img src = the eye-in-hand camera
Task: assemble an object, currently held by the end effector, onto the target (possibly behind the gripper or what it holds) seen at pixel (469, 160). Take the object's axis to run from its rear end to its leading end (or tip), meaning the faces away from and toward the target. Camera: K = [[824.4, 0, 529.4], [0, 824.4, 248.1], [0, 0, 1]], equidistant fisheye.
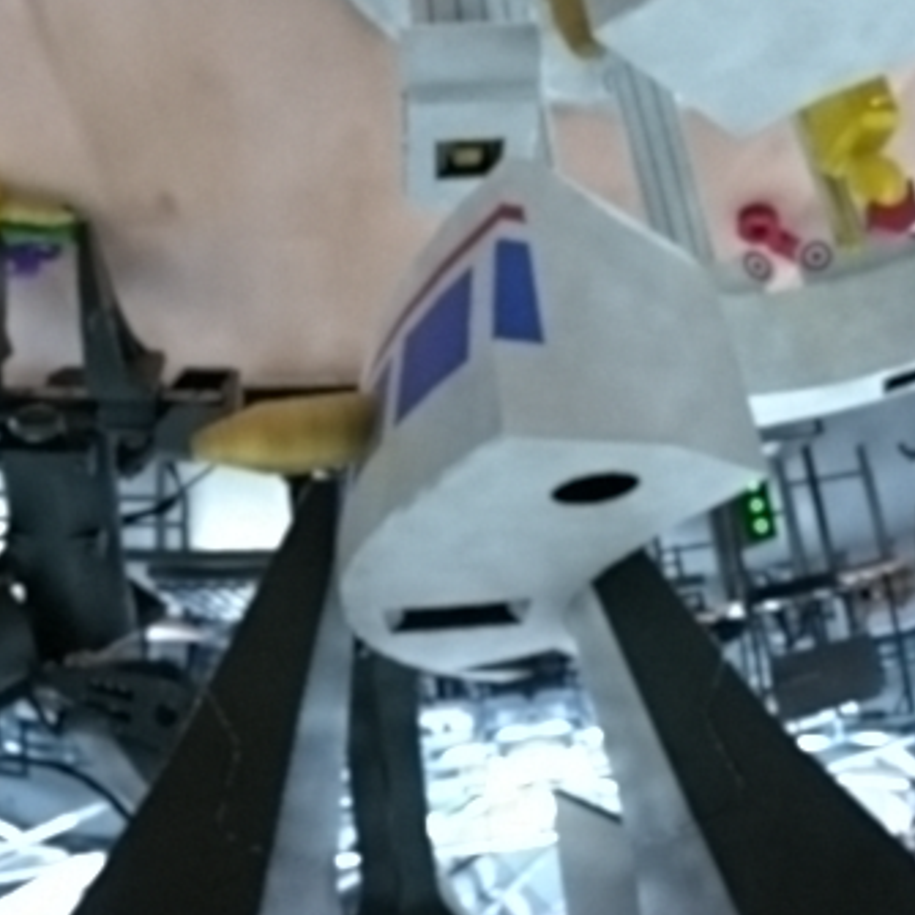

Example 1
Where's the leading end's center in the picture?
[498, 428]
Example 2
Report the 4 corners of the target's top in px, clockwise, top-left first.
[400, 103], [543, 97], [526, 206], [407, 213]
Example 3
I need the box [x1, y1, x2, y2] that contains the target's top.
[400, 97, 543, 213]
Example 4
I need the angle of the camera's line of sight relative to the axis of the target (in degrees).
55 deg
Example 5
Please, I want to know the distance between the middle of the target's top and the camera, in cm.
14.3 cm
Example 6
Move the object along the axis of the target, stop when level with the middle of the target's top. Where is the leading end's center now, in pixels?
[467, 153]
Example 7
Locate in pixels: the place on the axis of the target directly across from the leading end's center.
[499, 431]
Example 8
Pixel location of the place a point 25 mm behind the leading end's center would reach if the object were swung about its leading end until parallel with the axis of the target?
[519, 599]
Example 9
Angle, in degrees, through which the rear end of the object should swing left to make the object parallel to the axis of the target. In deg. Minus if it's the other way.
0
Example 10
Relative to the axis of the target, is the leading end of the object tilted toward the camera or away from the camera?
Away
